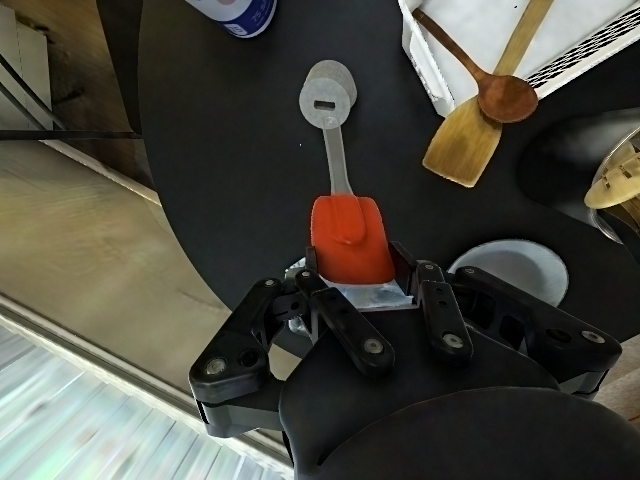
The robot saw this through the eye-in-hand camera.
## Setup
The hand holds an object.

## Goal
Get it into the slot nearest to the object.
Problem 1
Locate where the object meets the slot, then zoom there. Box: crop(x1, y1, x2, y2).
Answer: crop(280, 80, 380, 180)
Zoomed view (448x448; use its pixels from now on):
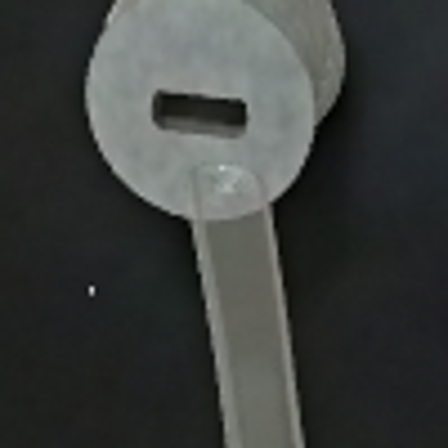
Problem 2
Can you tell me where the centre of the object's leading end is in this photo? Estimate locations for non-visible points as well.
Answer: (221, 169)
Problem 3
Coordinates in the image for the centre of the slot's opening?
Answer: (199, 115)
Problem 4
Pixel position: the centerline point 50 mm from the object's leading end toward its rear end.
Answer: (236, 248)
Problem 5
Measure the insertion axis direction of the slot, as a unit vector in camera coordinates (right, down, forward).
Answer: [0.19, -0.85, 0.48]
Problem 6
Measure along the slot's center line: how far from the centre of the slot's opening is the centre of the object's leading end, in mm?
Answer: 13.4 mm
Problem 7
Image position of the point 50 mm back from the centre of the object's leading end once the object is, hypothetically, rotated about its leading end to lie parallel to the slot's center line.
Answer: (190, 278)
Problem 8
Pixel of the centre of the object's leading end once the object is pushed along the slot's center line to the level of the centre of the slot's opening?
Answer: (229, 143)
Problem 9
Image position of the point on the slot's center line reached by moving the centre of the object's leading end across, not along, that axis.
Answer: (190, 141)
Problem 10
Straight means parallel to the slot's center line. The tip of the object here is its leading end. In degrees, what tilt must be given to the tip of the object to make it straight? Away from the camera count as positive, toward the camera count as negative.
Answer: -14.2°
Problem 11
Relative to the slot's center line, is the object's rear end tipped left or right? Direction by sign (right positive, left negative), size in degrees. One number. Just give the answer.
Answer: 10.5
